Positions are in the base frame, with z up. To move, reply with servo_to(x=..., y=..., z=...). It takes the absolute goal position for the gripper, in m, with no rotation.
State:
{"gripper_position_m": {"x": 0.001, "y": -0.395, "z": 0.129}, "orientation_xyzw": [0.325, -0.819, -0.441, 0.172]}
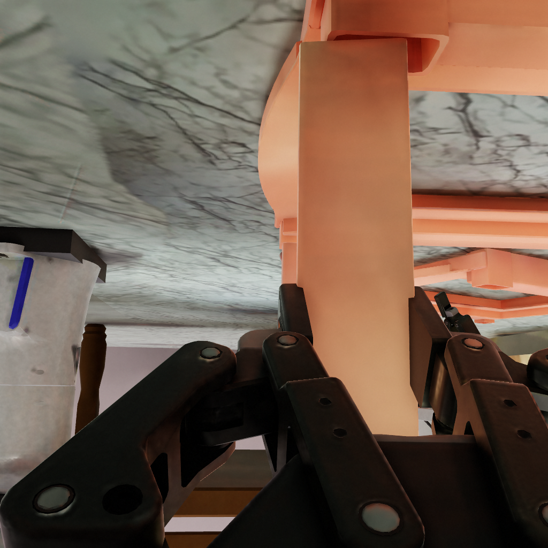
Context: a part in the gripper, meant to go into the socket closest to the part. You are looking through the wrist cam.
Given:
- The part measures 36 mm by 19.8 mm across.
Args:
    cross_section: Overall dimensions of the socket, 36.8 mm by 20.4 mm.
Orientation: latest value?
[0.325, -0.819, -0.441, 0.172]

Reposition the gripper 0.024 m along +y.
servo_to(x=0.001, y=-0.371, z=0.129)

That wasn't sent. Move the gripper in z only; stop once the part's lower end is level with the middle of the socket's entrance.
servo_to(x=0.001, y=-0.395, z=0.129)
